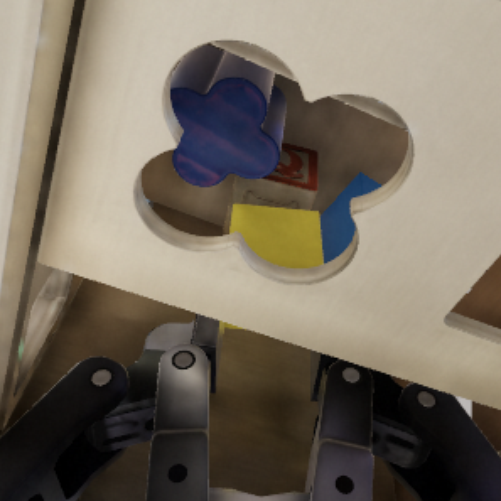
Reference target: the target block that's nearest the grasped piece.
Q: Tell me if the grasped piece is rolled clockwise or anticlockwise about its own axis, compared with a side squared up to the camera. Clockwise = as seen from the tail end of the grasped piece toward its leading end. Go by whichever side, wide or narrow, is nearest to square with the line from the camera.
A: Clockwise

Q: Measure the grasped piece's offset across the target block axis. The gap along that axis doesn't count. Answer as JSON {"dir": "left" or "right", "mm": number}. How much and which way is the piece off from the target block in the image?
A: {"dir": "right", "mm": 2.5}

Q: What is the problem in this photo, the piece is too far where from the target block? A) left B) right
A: B

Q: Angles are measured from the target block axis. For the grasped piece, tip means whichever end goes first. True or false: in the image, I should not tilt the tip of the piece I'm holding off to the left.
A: True

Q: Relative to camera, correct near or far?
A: Near

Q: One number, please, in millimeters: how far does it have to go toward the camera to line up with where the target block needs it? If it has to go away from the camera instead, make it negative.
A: +3.6 mm

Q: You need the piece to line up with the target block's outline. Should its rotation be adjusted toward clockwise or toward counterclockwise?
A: It should be adjusted toward clockwise.

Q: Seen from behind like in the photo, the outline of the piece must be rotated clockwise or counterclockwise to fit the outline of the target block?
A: clockwise

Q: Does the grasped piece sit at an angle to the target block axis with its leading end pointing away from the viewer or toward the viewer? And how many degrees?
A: Toward, 2 degrees
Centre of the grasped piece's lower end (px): (271, 239)
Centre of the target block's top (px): (268, 214)
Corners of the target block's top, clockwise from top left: (236, 171), (318, 190), (296, 253), (221, 236)
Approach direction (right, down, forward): [0.03, -0.60, 0.80]
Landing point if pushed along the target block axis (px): (273, 223)
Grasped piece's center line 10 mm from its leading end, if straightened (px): (269, 257)
